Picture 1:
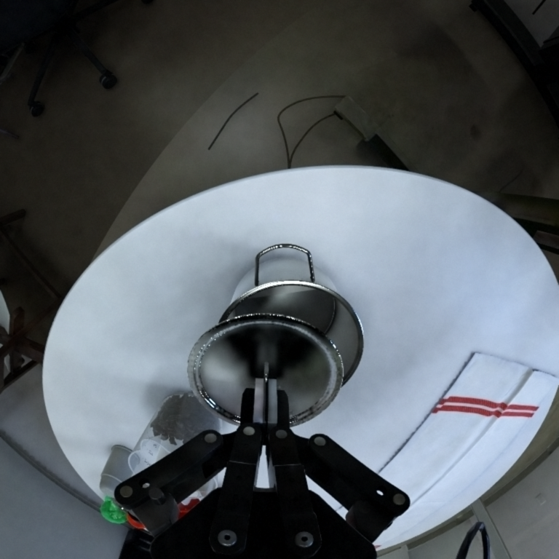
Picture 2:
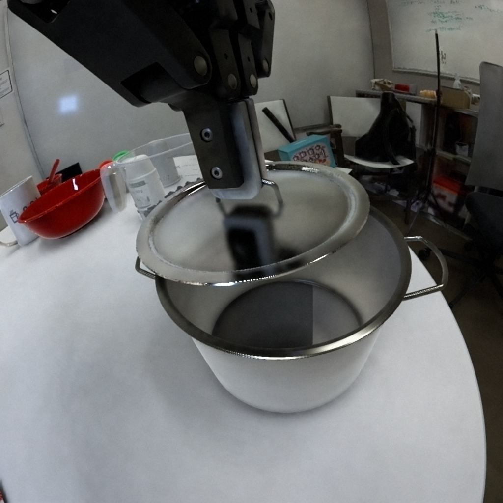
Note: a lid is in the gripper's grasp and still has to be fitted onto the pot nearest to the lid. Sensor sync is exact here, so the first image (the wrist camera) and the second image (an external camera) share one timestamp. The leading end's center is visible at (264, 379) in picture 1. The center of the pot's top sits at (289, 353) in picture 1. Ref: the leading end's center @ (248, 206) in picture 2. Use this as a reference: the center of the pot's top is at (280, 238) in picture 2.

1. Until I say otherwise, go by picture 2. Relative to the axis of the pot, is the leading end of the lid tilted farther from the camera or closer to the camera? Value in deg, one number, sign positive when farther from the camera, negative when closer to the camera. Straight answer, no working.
-0.8
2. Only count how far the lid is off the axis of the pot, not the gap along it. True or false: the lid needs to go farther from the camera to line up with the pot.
False
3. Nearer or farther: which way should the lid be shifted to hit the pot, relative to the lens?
Nearer
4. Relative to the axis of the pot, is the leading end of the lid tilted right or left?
right
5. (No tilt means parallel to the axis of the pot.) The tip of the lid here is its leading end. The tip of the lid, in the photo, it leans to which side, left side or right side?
right
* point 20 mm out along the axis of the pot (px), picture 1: (291, 372)
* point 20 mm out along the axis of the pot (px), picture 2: (276, 188)
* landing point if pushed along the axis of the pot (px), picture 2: (250, 215)
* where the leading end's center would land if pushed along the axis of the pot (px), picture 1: (265, 374)
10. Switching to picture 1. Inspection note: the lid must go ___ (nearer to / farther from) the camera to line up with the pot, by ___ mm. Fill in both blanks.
Nearer to, 17 mm
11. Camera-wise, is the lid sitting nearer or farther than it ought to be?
farther
